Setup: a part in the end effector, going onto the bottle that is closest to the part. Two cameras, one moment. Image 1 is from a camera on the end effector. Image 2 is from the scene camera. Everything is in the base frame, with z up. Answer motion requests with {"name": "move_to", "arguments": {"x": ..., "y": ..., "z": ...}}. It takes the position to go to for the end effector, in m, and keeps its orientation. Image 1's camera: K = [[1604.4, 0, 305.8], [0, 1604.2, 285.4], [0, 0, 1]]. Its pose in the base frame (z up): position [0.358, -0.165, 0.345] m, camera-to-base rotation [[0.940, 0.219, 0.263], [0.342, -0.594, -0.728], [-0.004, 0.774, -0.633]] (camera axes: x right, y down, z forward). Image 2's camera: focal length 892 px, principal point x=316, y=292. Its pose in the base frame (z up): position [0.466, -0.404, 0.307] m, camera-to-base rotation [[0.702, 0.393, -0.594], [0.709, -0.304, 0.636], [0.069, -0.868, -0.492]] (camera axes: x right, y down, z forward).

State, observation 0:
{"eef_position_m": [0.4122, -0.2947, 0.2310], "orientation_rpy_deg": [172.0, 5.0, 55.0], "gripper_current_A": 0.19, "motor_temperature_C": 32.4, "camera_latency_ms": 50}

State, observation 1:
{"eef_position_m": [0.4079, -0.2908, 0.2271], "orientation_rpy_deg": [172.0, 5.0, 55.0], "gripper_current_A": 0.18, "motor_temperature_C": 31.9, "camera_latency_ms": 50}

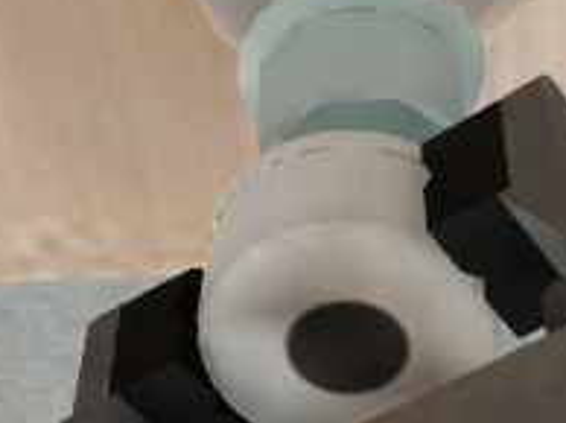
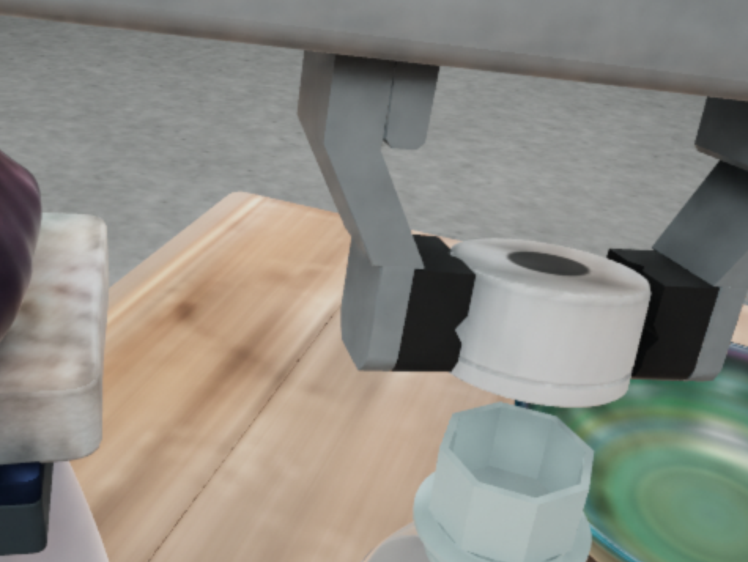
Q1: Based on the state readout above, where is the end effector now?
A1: [0.4079, -0.2908, 0.2271]
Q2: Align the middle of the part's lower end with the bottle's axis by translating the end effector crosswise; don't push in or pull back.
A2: {"name": "move_to", "arguments": {"x": 0.4106, "y": -0.2927, "z": 0.2271}}
